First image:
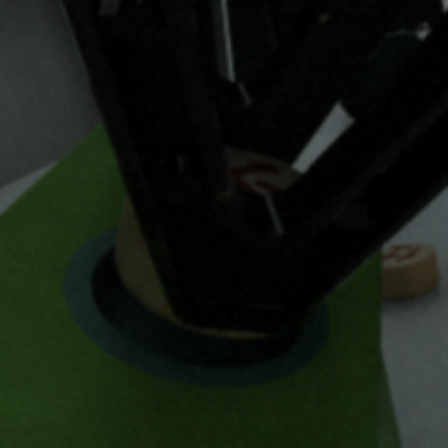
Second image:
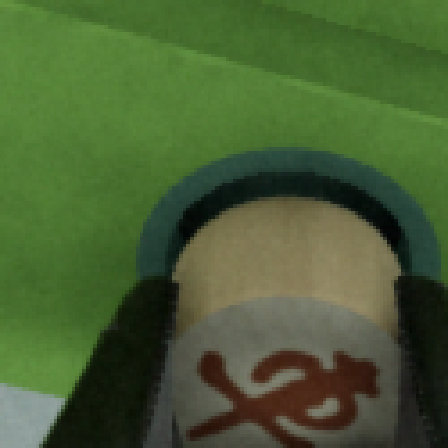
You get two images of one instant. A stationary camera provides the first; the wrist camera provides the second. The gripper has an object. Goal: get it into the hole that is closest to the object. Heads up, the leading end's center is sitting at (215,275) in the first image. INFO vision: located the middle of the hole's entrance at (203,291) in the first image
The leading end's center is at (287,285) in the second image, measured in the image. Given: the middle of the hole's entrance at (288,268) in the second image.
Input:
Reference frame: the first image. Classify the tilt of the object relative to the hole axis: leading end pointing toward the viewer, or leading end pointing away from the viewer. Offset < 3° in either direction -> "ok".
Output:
ok
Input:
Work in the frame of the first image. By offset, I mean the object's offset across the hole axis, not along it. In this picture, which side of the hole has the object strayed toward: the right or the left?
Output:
It has strayed toward the right.
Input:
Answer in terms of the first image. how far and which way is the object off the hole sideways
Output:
0.9 mm right
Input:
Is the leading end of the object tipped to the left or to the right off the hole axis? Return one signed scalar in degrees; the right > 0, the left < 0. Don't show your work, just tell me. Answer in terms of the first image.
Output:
-3
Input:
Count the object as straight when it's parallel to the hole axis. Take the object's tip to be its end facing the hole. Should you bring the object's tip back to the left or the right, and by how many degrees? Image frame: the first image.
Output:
The right, 3°
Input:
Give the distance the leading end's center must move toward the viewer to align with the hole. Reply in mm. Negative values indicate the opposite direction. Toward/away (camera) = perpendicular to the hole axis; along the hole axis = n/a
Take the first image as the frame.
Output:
0.2
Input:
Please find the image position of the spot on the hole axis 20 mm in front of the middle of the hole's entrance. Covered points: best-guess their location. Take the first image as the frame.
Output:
(236,148)
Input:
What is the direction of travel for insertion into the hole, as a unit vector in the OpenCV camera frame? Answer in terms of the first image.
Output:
[-0.27, 0.77, 0.57]
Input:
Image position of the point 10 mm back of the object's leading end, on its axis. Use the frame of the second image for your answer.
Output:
(285,374)
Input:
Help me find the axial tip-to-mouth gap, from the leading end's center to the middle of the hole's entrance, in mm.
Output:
2.8
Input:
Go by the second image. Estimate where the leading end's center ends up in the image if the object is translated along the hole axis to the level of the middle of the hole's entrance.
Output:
(288,262)
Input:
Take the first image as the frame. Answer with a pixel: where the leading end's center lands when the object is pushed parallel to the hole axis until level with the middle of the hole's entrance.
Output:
(210,292)
